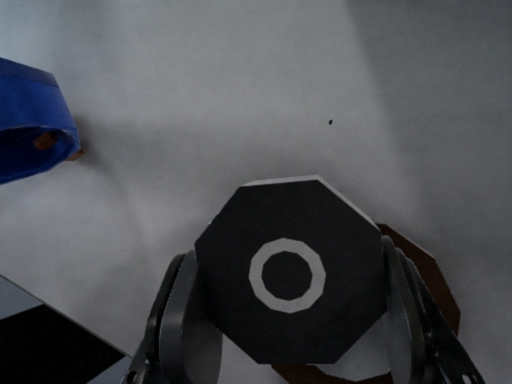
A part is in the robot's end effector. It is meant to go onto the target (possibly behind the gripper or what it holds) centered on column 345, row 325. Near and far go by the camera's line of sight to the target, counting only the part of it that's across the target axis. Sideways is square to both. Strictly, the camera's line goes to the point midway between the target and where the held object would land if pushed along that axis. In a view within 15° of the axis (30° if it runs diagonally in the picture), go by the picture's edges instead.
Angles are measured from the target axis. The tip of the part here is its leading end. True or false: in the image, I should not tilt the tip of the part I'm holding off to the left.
True
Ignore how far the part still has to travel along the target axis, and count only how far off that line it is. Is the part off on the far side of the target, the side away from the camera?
No
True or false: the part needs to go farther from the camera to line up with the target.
True
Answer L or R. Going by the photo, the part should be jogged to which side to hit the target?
R
